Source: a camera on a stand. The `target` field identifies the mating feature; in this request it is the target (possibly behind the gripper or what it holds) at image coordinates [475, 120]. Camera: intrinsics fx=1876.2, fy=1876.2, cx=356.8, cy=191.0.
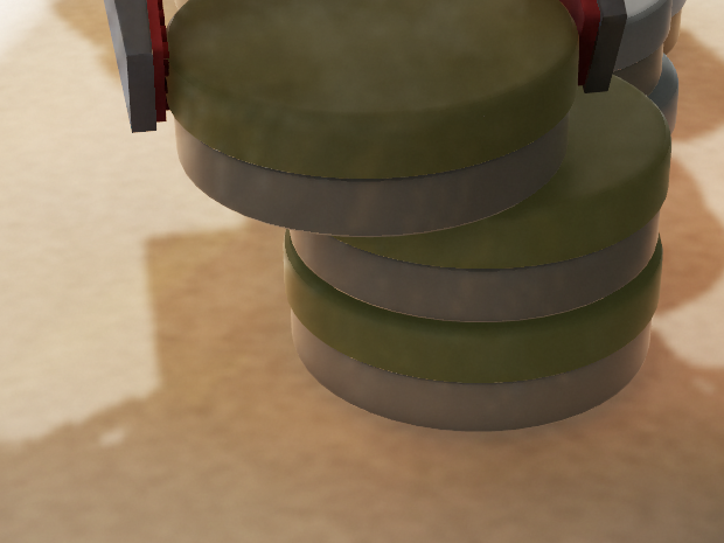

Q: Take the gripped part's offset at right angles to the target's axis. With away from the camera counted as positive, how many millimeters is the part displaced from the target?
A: -13.2 mm
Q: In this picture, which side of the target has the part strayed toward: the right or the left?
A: It has strayed toward the left.
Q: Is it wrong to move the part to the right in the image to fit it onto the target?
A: No
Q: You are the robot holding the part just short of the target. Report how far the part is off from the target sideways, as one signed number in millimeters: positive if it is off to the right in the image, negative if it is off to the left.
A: -20.4 mm
